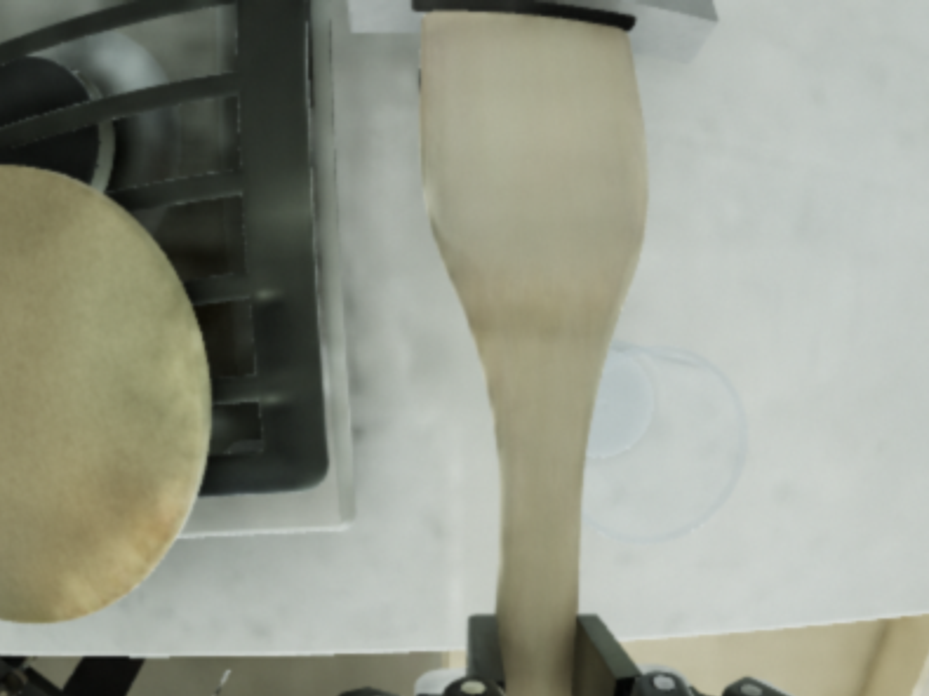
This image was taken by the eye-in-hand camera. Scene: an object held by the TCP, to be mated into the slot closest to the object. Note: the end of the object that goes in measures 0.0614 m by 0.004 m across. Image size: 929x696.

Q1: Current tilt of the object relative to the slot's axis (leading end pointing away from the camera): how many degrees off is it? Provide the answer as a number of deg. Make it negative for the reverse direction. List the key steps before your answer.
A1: Leading end at (527, 15)
50 mm back along its center line: (536, 159)
If it were straight, that would be at (539, 148)
The difference has a component of 11.8 px farther from the camera
At about 1.96 px/mm, that's 11.8 / 1.96 = 6.0 mm
Its rear end leans asin(6.0 / 50) = 7° that way, so its leading end points closer to the camera
Final answer: -7
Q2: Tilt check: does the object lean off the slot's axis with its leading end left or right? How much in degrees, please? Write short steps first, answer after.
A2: Leading end at (527, 15)
50 mm back along its center line: (536, 159)
If it were straight, that would be at (539, 148)
The difference has a component of 3.7 px left
At about 3.87 px/mm, that's 3.7 / 3.87 = 1.0 mm
Its rear end leans asin(1.0 / 50) = 1° that way, so its leading end points right
Final answer: Right, 1°
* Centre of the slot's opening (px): (525, 9)
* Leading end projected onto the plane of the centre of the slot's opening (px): (526, 8)
